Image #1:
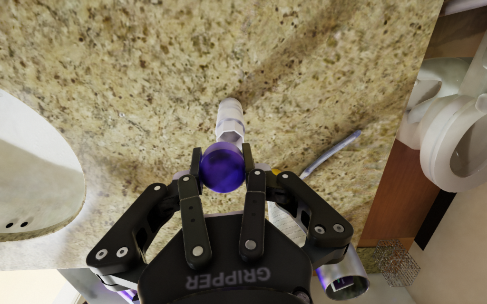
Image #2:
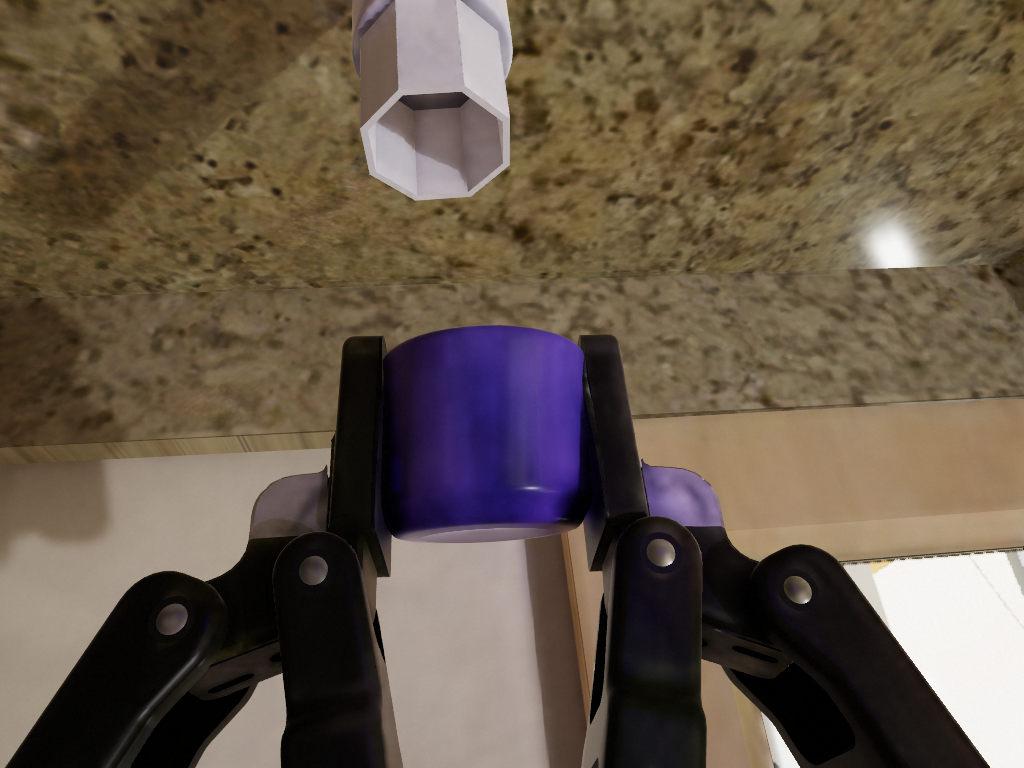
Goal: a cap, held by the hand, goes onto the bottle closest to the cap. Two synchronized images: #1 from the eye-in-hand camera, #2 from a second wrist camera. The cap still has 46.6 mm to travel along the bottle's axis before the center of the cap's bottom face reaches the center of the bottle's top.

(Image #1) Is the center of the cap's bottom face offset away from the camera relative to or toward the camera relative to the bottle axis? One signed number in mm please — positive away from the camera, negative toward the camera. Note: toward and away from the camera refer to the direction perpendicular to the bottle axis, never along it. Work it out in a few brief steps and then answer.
Image #1: leading end at (223, 160), bottle at (230, 142)
Image #2: leading end at (483, 357), bottle at (438, 147)
Let g be the gap along the axis, d the offset away from image #1's camera, and s the offset to the right in image #1
s ≈ -6.3 mm
In image #1 it looks 16.2 mm out along the axis: 0.46 g + 0.89 d + 0.02 s = 16.2
In image #2 it looks 36.3 mm out along the axis: 0.68 g - 0.73 d - 0.09 s = 36.3
Solving: g = 46.5 mm, d = -5.7 mm
Final answer: -5.7
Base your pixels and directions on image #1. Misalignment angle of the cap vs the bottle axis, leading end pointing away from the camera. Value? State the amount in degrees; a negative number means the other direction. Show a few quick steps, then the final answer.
Leading end at (223, 160)
30 mm back along its center line: (222, 173)
If it were straight, that would be at (221, 181)
The difference has a component of 7.5 px toward the camera
At about 1.07 px/mm, that's 7.5 / 1.07 = 7.0 mm
Its rear end leans asin(7.0 / 30) = 13° that way, so its leading end points away from the camera
Final answer: 13
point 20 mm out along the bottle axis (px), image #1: (230, 151)
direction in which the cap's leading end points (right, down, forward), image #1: [-0.06, -0.28, 0.96]
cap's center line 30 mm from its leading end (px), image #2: (490, 526)
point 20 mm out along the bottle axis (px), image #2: (443, 223)
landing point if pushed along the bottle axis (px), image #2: (466, 169)
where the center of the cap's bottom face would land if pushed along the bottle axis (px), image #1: (224, 137)
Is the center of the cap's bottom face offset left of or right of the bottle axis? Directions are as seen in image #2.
right
